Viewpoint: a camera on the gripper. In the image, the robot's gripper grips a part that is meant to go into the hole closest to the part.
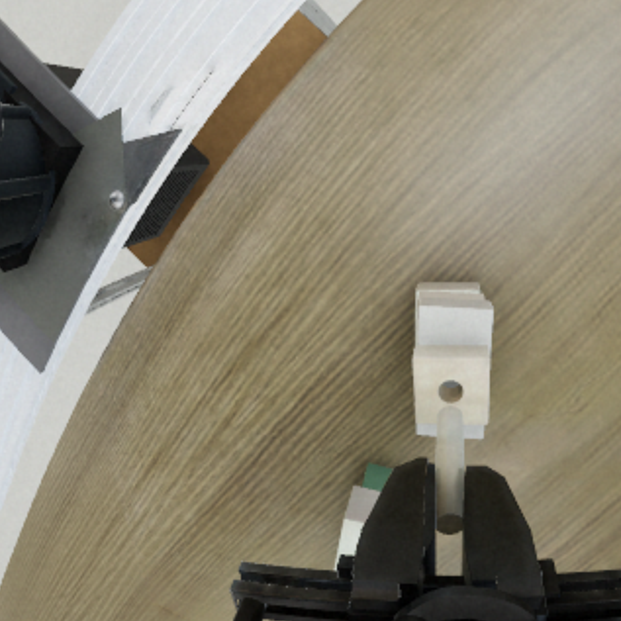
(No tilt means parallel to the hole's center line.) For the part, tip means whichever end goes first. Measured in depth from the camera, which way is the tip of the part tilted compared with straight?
Toward the camera
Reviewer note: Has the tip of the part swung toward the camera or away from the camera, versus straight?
The tip has swung 9.6° toward the camera.
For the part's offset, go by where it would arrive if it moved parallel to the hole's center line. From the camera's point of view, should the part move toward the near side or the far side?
Toward the far side.
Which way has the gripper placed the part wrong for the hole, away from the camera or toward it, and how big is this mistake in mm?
Toward the camera, 4.9 mm.
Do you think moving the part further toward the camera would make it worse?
Yes
